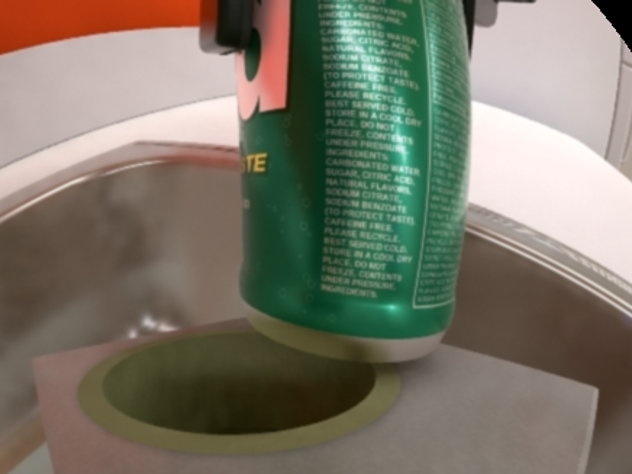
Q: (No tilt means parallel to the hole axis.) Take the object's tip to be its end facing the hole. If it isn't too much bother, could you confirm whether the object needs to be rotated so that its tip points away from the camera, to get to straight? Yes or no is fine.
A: No
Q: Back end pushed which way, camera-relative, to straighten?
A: Away from the camera.
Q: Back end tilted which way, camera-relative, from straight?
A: Toward the camera.
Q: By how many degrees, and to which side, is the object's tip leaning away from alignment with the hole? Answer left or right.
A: 5 degrees, left
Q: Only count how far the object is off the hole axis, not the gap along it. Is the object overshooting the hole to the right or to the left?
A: right
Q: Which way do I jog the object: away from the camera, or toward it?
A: toward
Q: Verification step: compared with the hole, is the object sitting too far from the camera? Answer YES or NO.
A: YES
